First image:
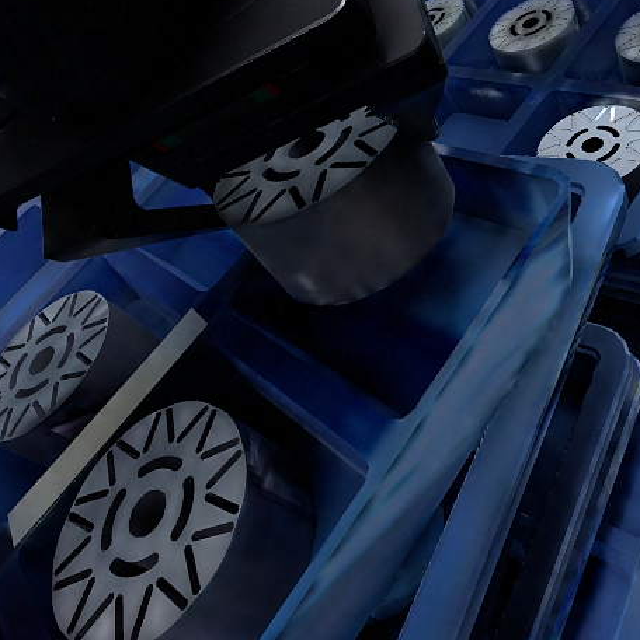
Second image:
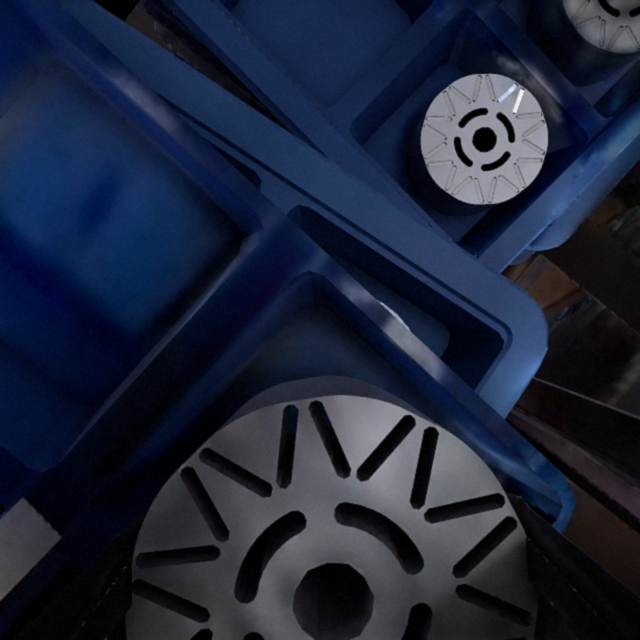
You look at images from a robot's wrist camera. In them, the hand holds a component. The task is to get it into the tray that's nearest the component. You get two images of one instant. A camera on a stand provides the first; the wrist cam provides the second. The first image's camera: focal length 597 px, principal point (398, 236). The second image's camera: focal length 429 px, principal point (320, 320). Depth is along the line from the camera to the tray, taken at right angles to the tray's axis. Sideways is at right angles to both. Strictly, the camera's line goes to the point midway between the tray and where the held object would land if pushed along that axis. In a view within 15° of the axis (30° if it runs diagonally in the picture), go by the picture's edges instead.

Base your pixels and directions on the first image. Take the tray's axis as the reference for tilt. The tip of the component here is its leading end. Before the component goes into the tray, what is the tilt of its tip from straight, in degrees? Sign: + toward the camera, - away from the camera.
+5.5°
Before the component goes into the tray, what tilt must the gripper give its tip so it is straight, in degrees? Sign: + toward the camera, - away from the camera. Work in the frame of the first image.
-5.5°
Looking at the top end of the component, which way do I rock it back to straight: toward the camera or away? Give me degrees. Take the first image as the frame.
Toward the camera, 5.5°
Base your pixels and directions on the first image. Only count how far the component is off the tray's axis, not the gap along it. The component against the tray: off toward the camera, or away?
away
